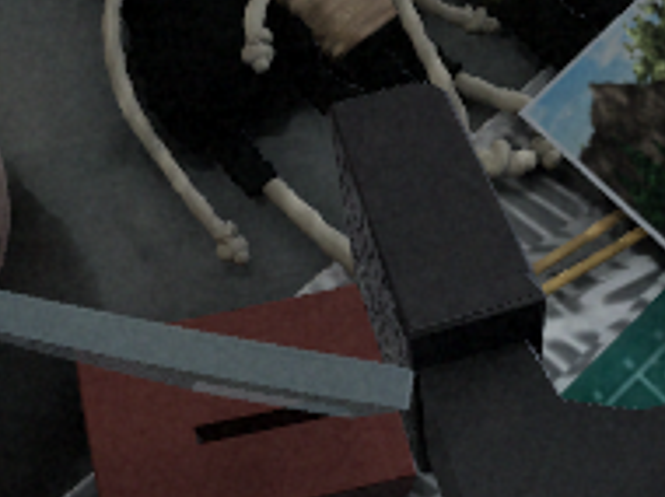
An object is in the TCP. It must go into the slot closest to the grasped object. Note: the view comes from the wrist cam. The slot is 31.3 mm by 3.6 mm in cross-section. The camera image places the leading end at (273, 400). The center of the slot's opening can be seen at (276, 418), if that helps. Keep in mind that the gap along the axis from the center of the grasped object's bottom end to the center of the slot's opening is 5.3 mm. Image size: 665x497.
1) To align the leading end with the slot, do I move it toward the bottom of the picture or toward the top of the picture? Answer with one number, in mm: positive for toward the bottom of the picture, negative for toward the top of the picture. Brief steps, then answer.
Leading end at (273, 400), slot at (276, 418)
Gap along the axis ≈ 5.3 mm
Pushed straight in, it lands at (274, 407)
Its miss has a component of 11.9 px toward the top of the picture
Scale that way ≈ 5.04 px/mm
Offset = 11.9 / 5.04 = 2.4 mm
Answer: 2.4
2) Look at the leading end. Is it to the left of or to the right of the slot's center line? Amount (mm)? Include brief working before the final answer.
Leading end at (273, 400), slot at (276, 418)
Gap along the axis ≈ 5.3 mm
Pushed straight in, it lands at (274, 407)
Its miss has a component of 1.8 px left
Scale that way ≈ 5.25 px/mm
Offset = 1.8 / 5.25 = 0.3 mm
Answer: Left, 0.3 mm
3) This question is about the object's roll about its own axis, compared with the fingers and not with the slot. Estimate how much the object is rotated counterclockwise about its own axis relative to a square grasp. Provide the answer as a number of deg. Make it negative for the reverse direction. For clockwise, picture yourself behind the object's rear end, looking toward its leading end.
-25
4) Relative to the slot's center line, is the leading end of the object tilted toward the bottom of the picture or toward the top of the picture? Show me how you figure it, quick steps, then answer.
Leading end at (273, 400)
50 mm back along its center line: (255, 394)
If it were straight, that would be at (257, 318)
The difference has a component of 73.4 px toward the bottom of the picture
At about 6.58 px/mm, that's 73.4 / 6.58 = 11.2 mm
Its rear end leans asin(11.2 / 50) = 13° that way, so its leading end points toward the top of the picture
Answer: Up
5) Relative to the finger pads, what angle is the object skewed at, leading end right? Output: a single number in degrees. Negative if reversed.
1
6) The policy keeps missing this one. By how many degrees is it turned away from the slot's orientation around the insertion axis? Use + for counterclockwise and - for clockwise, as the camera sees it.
-23°
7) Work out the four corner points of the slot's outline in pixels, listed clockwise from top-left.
(193, 426), (353, 392), (358, 410), (197, 444)
